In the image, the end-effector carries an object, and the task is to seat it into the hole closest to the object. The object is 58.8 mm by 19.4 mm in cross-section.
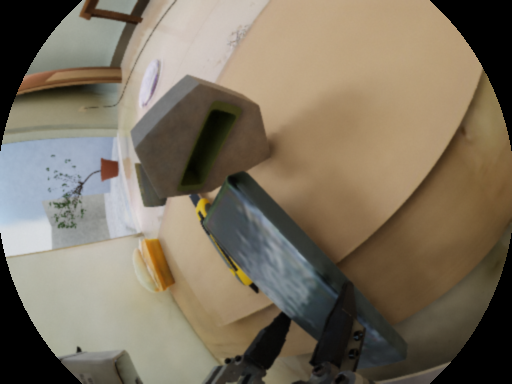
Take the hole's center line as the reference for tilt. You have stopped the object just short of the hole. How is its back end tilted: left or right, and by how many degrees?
Right, 5°

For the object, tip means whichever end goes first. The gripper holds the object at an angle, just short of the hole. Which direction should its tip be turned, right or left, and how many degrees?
Right, 5 degrees

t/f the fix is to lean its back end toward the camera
true

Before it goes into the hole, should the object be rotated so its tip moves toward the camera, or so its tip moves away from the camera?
It should be rotated so its tip moves away from the camera.

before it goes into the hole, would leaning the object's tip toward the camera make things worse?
yes

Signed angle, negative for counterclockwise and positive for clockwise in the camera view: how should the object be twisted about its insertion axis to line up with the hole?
6°

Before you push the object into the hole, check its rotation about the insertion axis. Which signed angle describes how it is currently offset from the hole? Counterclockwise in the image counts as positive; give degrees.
+6°

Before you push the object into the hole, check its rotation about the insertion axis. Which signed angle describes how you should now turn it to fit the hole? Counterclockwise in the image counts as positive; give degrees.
-6°

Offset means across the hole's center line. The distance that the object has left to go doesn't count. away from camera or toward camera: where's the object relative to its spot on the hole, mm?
away from camera, 33.1 mm
